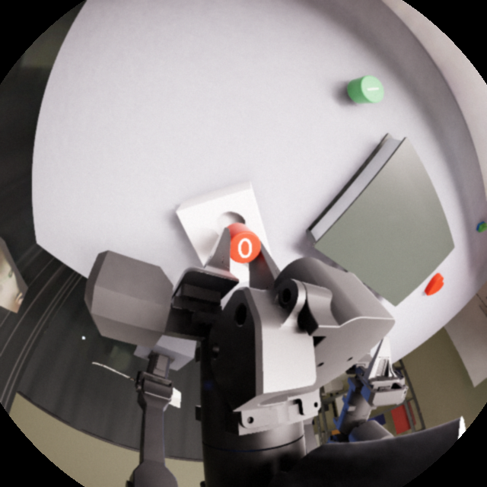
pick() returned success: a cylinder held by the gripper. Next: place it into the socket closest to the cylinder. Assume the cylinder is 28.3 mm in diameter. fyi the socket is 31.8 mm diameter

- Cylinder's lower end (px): x=236, y=236
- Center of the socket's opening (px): x=230, y=226
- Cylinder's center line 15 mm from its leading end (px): x=240, y=242
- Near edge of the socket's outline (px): x=231, y=211
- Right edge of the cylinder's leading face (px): x=250, y=236
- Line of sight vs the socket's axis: 29°
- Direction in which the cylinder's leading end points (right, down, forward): [-0.29, -0.36, 0.89]
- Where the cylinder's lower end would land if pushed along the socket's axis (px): x=236, y=229
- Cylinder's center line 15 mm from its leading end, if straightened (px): x=235, y=245

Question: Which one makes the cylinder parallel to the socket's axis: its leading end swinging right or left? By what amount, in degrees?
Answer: 16° right

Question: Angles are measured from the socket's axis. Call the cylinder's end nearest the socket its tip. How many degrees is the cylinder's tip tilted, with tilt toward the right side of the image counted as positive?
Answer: -16°

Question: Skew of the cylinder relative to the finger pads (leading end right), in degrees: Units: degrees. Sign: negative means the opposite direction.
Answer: 0

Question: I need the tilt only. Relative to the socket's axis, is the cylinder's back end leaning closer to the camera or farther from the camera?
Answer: Closer

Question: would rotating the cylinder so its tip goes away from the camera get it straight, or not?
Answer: no
